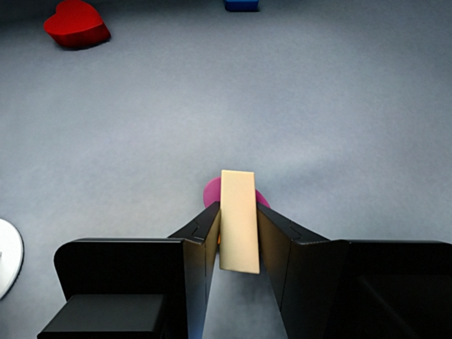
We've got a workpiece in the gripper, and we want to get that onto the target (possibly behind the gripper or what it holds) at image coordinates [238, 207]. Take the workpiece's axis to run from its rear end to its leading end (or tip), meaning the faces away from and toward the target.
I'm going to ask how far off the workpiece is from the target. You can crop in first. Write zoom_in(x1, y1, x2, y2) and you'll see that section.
zoom_in(130, 130, 300, 300)
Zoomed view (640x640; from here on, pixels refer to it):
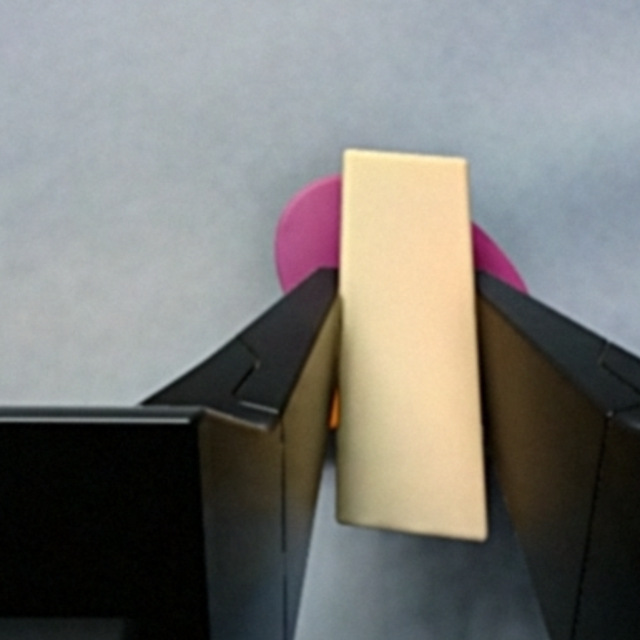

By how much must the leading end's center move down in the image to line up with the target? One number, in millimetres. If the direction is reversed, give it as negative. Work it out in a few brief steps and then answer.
Leading end at (396, 326), target at (408, 291)
Gap along the axis ≈ 1.3 mm
Pushed straight on, it lands at (396, 325)
Its miss has a component of 34.4 px down in the image
Scale that way ≈ 5.16 px/mm
Offset = 34.4 / 5.16 = 6.7 mm
Answer: -6.7

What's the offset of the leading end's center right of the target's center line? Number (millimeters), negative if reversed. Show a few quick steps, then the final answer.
Leading end at (396, 326), target at (408, 291)
Gap along the axis ≈ 1.3 mm
Pushed straight on, it lands at (396, 325)
Its miss has a component of 13.1 px left
Scale that way ≈ 4.94 px/mm
Offset = 13.1 / 4.94 = 2.7 mm
Answer: -2.7

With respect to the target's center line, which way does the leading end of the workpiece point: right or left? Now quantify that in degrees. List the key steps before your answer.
Leading end at (396, 326)
20 mm back along its center line: (409, 328)
If it were straight, that would be at (411, 330)
The difference has a component of 2.1 px left
At about 6.07 px/mm, that's 2.1 / 6.07 = 0.3 mm
Its rear end leans asin(0.3 / 20) = 1° that way, so its leading end points right
Answer: Right, 1 deg
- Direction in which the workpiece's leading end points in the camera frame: [-0.04, 0.27, 0.96]
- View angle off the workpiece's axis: 6 deg
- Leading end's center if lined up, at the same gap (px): (409, 291)
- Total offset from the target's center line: 7.2 mm
